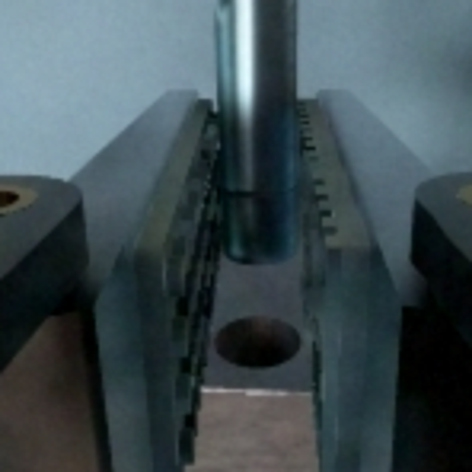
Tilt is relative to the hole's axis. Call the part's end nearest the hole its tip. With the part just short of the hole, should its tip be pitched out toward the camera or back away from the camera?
Back away from the camera

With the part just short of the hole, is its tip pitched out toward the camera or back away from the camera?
Out toward the camera

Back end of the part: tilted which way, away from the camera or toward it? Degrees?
Away from the camera, 9°
